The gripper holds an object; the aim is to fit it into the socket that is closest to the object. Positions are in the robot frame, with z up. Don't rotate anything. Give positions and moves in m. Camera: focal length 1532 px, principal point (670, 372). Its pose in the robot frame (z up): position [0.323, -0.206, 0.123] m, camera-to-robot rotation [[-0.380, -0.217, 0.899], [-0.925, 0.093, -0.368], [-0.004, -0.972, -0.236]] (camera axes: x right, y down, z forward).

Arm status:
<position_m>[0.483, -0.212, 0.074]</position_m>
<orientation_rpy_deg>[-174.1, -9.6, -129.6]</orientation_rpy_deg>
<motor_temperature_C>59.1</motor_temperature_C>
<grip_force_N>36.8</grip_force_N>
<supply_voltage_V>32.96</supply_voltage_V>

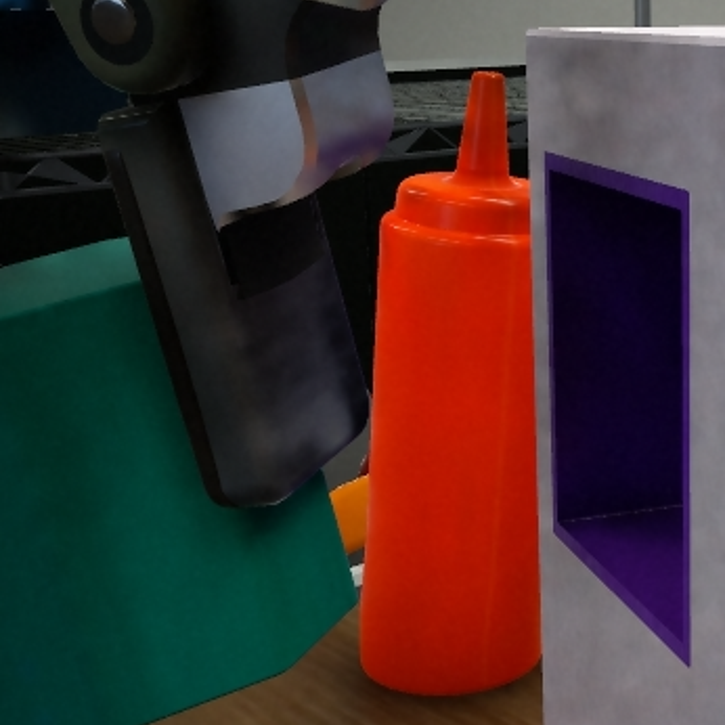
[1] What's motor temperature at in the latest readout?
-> 59.1 C
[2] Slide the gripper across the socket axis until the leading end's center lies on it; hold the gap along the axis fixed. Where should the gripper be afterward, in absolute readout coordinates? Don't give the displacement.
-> [0.478, -0.212, 0.074]
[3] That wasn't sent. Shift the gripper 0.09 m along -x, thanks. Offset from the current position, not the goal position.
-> [-0.090, 0.000, 0.000]
